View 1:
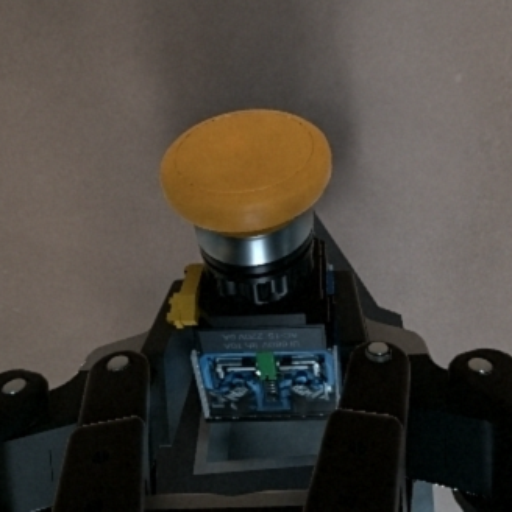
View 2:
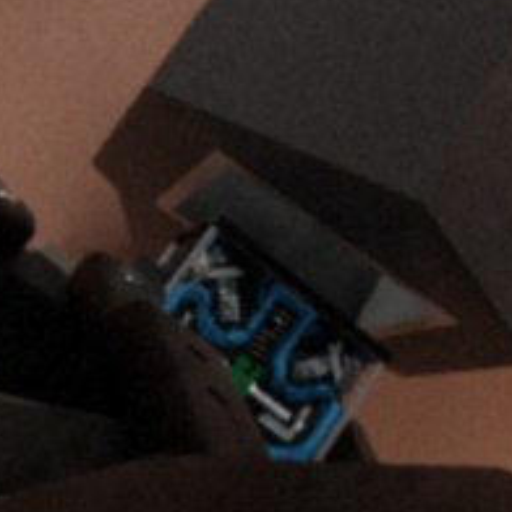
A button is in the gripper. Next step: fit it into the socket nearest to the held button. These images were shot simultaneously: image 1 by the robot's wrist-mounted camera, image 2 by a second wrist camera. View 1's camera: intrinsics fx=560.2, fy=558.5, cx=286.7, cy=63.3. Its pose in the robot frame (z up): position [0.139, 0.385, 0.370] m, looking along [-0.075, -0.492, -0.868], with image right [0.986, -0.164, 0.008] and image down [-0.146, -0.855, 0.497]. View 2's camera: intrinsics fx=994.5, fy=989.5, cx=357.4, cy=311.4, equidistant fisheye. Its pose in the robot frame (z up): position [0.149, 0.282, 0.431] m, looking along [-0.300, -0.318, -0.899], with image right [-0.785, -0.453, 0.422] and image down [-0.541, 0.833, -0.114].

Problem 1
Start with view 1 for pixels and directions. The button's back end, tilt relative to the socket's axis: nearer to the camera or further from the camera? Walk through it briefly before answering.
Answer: If it were straight, the button would be seen about 33° from end-on
It's seen about 36° from end-on
Its back end leans 36 - 33 = 3° further from the camera, so its leading end points nearer to the camera
=> further
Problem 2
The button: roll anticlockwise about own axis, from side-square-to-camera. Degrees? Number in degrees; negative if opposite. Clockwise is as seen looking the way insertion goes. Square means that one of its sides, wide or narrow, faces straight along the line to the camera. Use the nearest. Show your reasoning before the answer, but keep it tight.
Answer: Across its leading end, its midline runs from (213, 374) to (339, 370)
Square to the camera, that would run from (213, 384) to (338, 360)
So it's rolled about 10° clockwise
=> -10
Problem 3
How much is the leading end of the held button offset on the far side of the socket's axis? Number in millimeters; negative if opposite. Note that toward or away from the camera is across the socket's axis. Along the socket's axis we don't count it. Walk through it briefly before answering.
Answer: View 1: leading end at (276, 372), socket at (283, 393)
View 2: leading end at (279, 291), socket at (296, 258)
Let g be the gap along the axis, d the offset away from view 1's camera, and s the offset to the right in view 1
s ≈ -0.2 mm
In view 1 it looks 5.5 mm out along the axis: 0.52 g + 0.86 d = 5.5
In view 2 it looks 6.2 mm out along the axis: 0.94 g + 0.33 d + 0.02 s = 6.2
Solving: g = 5.5 mm, d = 3.1 mm
=> 3.1
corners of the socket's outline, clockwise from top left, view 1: (219, 346), (349, 333), (361, 450), (206, 463)
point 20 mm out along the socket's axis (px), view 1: (270, 351)
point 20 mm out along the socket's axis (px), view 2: (238, 359)
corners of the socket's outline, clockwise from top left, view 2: (171, 209), (228, 165), (438, 314), (350, 332)
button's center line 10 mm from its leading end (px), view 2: (245, 338)
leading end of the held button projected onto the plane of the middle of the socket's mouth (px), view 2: (295, 264)
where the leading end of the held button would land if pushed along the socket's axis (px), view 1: (279, 383)
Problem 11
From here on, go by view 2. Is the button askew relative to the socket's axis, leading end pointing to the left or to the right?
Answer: right
